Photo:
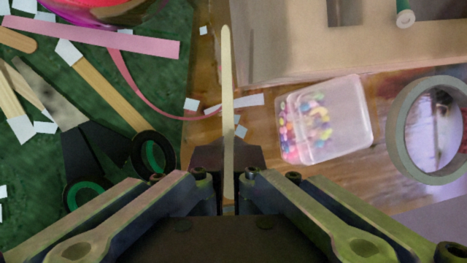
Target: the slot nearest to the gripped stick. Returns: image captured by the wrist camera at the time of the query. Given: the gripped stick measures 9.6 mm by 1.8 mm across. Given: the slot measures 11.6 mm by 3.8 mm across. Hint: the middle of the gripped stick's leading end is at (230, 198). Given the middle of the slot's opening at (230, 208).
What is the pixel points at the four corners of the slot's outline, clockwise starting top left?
(222, 207), (238, 205), (239, 210), (222, 212)
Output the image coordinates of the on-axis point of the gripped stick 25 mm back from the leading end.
(229, 169)
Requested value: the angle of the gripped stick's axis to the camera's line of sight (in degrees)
44
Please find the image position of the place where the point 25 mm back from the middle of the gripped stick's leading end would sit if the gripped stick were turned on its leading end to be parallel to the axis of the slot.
(230, 171)
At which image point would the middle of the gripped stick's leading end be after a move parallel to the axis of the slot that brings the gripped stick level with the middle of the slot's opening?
(230, 206)
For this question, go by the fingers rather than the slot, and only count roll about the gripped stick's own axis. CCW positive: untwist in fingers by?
+10°
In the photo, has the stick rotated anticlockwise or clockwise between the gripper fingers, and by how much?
It has rotated 10° clockwise between the fingers.
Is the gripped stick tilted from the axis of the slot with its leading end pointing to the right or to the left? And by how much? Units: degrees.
1° right
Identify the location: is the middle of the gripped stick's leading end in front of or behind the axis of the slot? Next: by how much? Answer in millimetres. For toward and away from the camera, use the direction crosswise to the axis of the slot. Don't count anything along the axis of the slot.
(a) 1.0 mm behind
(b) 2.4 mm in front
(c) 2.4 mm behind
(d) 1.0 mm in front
c
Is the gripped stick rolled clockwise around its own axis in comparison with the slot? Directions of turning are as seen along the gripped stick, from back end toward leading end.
Yes
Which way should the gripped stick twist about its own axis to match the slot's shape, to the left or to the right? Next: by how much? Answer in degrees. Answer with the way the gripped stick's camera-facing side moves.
19° right
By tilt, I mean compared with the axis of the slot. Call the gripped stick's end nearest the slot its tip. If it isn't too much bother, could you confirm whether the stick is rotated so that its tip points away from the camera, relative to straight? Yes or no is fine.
No
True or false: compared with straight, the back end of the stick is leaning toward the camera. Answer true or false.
false
